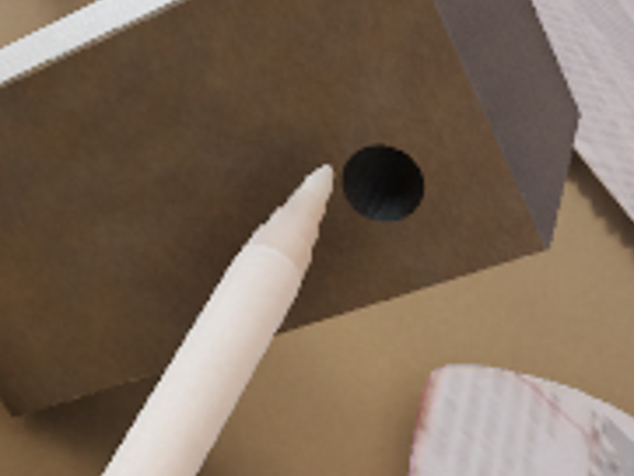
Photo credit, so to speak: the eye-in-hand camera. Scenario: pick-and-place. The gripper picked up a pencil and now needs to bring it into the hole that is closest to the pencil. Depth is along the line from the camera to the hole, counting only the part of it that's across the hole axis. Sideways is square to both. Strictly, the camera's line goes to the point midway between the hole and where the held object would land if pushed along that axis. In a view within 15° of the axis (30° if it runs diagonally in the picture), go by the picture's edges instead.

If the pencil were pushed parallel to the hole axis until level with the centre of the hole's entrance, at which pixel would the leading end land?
(333,160)
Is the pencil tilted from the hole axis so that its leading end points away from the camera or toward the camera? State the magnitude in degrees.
Toward, 23°
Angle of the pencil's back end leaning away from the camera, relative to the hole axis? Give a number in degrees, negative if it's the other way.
+23
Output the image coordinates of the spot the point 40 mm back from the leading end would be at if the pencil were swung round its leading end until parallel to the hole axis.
(225,336)
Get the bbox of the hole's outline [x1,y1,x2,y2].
[341, 144, 424, 222]
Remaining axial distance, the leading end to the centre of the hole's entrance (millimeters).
3 mm
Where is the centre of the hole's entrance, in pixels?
(382,184)
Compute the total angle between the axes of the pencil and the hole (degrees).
23°
